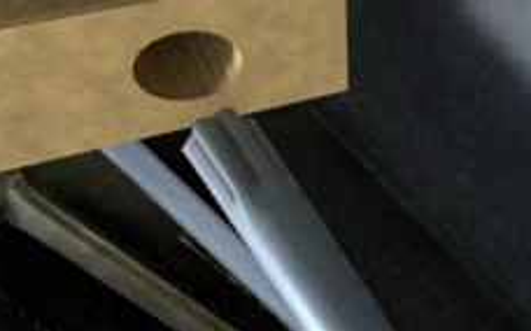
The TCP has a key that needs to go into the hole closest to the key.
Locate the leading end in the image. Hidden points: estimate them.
(215, 129)
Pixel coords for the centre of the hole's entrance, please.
(188, 67)
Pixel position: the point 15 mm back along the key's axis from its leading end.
(295, 249)
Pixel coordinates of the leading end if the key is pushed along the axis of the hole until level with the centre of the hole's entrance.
(182, 57)
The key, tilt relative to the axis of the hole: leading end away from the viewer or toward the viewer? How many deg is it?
Toward, 1 degree
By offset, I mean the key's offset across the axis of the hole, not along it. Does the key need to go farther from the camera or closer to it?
Farther from the camera, by 2 mm.
